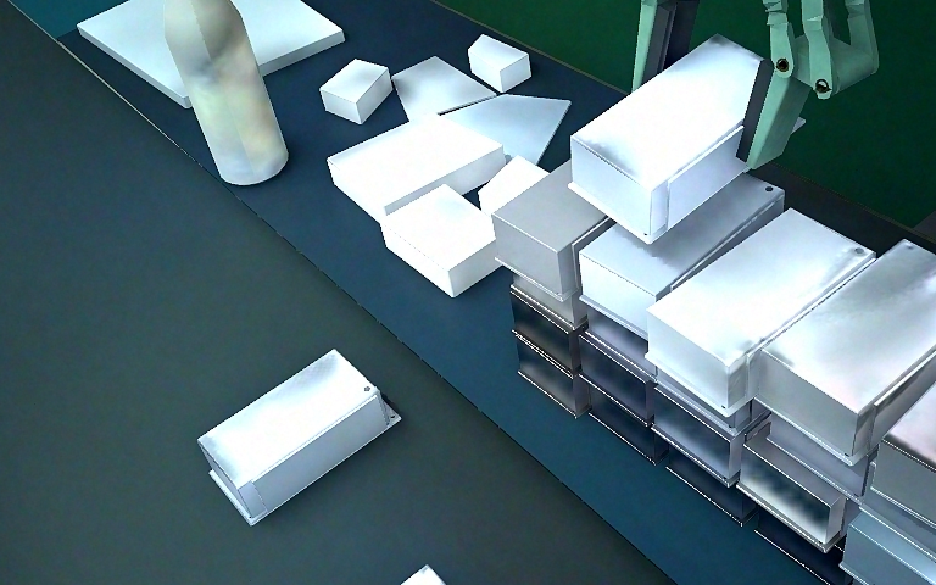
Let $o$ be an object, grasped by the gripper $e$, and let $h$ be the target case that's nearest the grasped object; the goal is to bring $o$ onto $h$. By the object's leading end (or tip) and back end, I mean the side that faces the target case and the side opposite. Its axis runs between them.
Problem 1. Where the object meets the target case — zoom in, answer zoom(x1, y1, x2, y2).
zoom(480, 0, 910, 430)
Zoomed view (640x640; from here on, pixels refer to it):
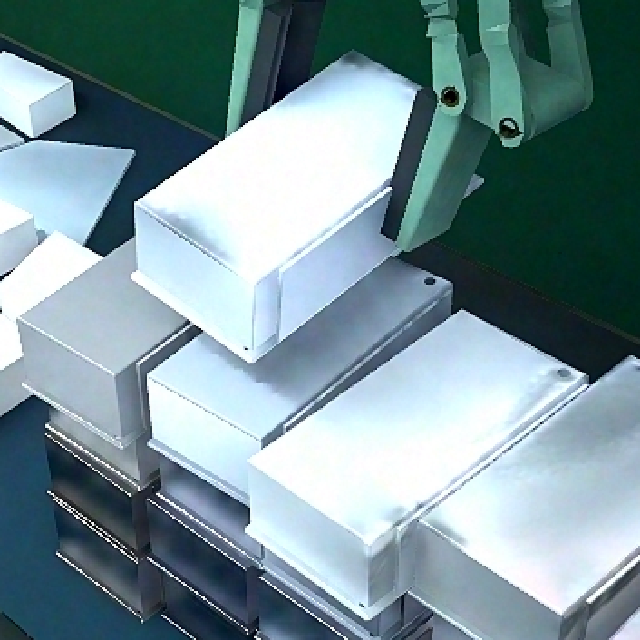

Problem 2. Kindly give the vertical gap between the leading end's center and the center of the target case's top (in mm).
36.4 mm

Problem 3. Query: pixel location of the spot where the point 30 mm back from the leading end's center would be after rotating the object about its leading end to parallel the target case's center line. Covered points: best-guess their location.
(308, 151)

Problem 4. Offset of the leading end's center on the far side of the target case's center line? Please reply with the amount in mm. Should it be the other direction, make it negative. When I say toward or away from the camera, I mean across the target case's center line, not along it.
7.1

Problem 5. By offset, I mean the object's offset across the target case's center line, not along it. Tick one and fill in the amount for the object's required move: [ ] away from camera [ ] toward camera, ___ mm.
Toward camera, 7.1 mm

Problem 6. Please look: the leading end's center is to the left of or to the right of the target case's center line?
right

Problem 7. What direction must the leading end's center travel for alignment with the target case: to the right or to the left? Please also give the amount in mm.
left, 1.7 mm

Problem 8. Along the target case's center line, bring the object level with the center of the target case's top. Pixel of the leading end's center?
(309, 314)

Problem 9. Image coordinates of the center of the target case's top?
(304, 328)

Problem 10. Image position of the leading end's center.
(309, 228)

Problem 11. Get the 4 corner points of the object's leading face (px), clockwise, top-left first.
(129, 277), (359, 109), (485, 181), (251, 364)

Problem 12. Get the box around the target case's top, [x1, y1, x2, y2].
[144, 228, 462, 443]

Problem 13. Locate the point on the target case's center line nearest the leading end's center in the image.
(303, 242)

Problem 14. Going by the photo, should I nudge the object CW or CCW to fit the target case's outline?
Nudge it 3° CCW.

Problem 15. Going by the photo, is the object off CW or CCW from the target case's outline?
It's off 3° CW.

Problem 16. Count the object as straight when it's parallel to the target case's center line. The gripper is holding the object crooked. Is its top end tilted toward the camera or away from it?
toward

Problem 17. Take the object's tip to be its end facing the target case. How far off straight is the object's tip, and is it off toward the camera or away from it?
8°, away from the camera

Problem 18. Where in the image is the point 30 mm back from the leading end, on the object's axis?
(314, 159)

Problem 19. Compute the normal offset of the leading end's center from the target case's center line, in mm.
7.3 mm
